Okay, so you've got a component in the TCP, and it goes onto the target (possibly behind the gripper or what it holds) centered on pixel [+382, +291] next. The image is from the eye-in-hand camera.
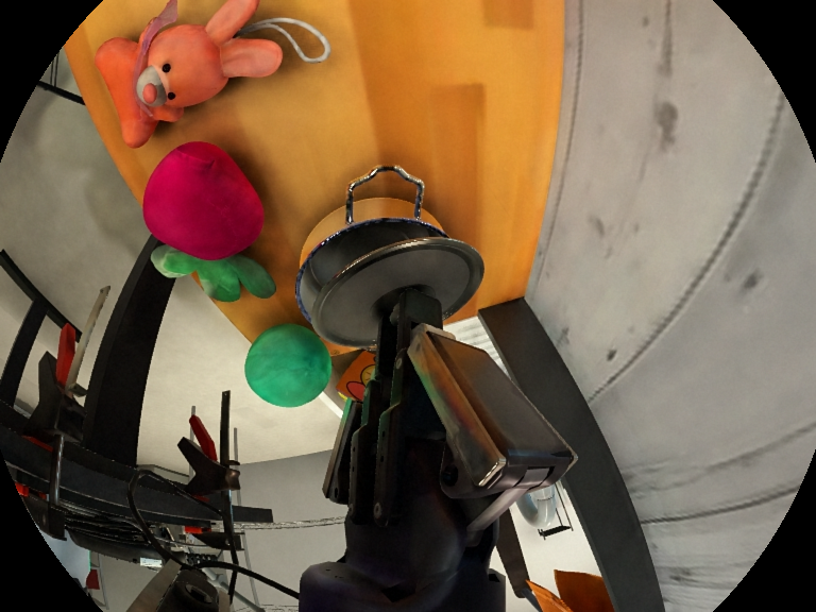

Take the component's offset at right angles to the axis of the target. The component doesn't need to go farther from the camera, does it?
Yes, it does.
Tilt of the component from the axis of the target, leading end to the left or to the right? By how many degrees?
Left, 4°
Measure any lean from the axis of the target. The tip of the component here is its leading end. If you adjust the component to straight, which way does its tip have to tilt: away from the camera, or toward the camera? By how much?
Away from the camera, 10 degrees
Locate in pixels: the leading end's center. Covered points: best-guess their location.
(400, 300)
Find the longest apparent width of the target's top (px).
172 px
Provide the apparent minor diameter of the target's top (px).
118 px
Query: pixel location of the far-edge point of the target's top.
(396, 336)
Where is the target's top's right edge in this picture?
(464, 268)
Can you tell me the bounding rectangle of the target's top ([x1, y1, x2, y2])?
[295, 218, 463, 341]
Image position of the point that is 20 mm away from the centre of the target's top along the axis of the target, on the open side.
(389, 318)
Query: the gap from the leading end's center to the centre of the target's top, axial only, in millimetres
11.5 mm
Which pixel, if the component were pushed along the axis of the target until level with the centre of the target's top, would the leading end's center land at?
(396, 285)
